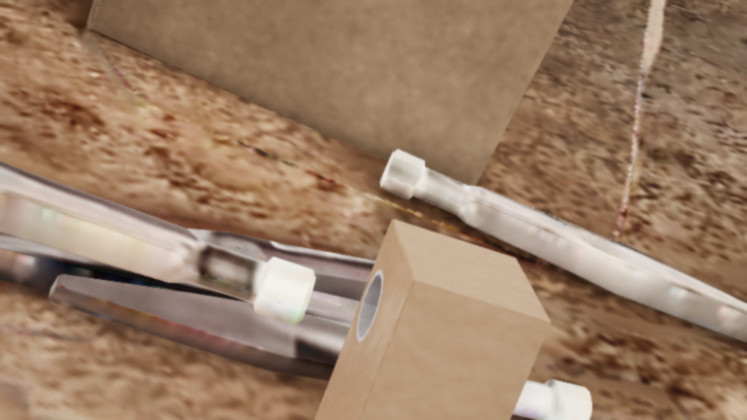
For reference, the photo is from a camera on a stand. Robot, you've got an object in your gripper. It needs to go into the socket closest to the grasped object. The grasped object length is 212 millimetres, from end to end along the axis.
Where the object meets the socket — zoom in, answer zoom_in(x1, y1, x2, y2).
zoom_in(10, 40, 390, 420)
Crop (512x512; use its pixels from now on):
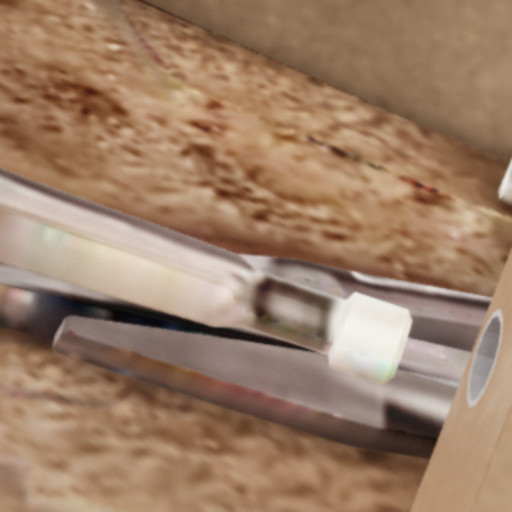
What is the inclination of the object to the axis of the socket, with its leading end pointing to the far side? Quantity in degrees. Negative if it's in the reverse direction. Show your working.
If it were straight, the object would be seen about 80° from end-on
It's seen about 87° from end-on
Its rear end leans 87 - 80 = 7° to the far side, so its leading end points to the near side
Answer: -7
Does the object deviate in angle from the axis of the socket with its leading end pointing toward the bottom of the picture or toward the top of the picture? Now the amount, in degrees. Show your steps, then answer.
Leading end at [402, 349]
50 mm back along its center line: [214, 287]
If it were straight, that would be at [213, 292]
The difference has a component of 5.0 px toward the top of the picture
At about 3.99 px/mm, that's 5.0 / 3.99 = 1.3 mm
Its rear end leans asin(1.3 / 50) = 1° that way, so its leading end points toward the bottom of the picture
Answer: down, 1°
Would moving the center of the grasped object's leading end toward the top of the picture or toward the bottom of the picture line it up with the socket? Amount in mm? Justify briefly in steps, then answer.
Leading end at [402, 349], socket at [484, 358]
Gap along the axis ≈ 20.0 mm
Pushed straight in, it lands at [476, 371]
Its miss has a component of 15.6 px toward the bottom of the picture
Scale that way ≈ 3.93 px/mm
Offset = 15.6 / 3.93 = 4.0 mm
Answer: up, 4.0 mm
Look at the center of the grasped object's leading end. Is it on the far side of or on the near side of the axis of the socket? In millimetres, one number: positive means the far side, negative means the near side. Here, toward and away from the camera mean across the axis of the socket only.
5.2
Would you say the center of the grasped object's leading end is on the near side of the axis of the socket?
no
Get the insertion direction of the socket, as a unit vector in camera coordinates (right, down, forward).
[0.93, 0.30, 0.20]
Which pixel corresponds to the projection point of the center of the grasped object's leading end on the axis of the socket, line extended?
[410, 335]
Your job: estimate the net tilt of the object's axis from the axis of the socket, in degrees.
8°
